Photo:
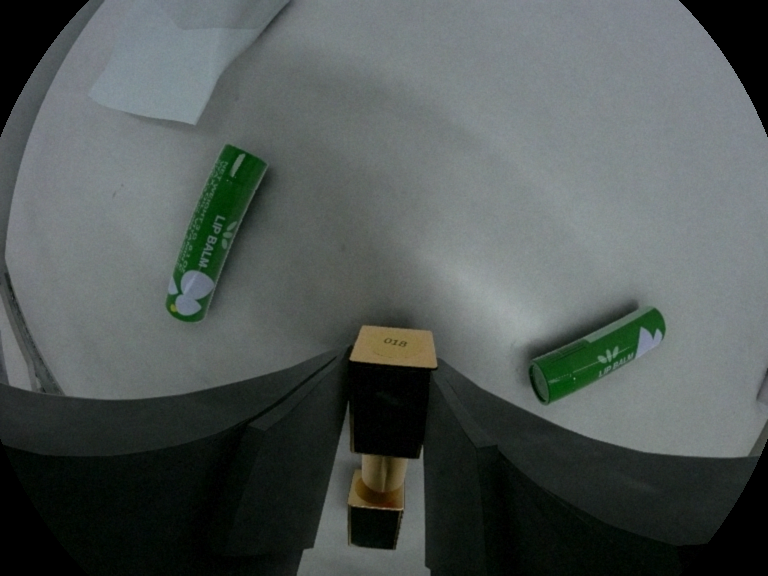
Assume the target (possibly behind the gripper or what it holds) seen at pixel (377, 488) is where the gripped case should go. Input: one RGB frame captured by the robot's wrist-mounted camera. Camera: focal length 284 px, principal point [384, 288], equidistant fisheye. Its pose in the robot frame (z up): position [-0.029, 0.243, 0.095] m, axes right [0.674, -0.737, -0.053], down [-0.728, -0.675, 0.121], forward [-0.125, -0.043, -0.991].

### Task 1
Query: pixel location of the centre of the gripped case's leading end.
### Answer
[382, 482]

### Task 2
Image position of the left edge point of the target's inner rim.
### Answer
[354, 485]

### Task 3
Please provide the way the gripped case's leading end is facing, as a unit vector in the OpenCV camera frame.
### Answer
[-0.06, 0.96, 0.28]

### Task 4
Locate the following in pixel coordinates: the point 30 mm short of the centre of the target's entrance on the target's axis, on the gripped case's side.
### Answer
[381, 436]

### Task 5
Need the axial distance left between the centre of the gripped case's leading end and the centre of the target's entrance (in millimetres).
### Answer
4.5

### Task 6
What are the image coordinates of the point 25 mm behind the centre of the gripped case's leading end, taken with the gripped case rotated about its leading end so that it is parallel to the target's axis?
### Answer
[386, 438]

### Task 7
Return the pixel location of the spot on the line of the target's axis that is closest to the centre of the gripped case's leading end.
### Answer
[378, 481]

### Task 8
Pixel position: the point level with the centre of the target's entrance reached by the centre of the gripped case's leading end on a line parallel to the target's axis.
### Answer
[381, 489]

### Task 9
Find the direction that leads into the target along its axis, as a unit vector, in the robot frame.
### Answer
[-0.78, -0.63, 0.00]

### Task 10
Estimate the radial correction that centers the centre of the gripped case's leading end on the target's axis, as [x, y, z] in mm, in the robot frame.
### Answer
[-1.2, 1.5, -0.4]

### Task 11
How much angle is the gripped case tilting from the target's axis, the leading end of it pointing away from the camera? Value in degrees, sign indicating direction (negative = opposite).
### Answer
9

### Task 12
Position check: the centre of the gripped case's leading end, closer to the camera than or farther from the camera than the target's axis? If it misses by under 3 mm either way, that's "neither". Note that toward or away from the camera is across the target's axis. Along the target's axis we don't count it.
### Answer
neither

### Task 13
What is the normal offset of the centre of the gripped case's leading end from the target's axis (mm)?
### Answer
2.0
